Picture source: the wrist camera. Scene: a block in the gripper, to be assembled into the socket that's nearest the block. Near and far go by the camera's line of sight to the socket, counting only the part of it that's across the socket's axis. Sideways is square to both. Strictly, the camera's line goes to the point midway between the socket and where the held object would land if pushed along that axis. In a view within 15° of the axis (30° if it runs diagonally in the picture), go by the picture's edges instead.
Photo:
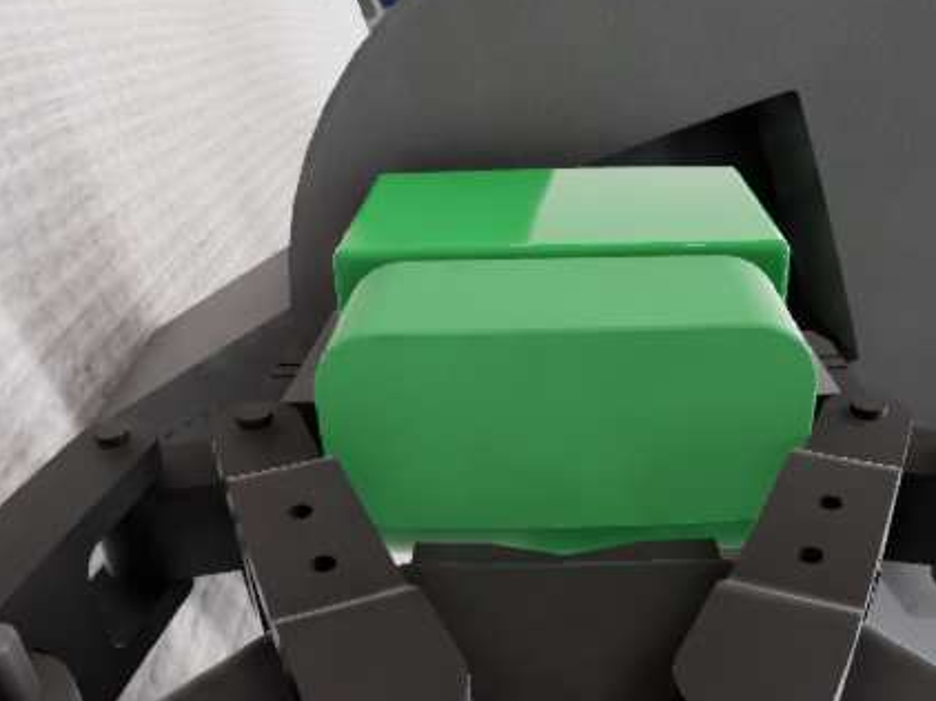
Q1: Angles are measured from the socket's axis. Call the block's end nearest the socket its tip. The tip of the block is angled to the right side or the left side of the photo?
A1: It is angled to the right side.
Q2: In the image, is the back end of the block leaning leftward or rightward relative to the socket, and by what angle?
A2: Leftward, 6°
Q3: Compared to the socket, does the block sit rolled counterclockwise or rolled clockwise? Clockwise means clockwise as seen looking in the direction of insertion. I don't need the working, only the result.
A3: Clockwise
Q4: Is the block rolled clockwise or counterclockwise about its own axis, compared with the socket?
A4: Clockwise
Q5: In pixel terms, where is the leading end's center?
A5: (560, 333)
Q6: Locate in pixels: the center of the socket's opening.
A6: (692, 286)
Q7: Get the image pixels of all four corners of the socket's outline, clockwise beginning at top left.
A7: (489, 200), (796, 87), (860, 359), (593, 464)
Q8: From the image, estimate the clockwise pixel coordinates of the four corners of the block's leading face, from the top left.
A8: (375, 173), (738, 166), (716, 467), (406, 474)
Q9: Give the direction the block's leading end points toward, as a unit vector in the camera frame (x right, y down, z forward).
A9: [0.01, -0.37, 0.93]
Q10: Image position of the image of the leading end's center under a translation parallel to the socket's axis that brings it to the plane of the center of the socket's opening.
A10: (551, 302)
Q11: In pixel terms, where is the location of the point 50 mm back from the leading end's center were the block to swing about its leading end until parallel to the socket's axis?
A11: (607, 485)
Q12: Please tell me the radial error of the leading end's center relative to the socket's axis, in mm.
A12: 29.4 mm
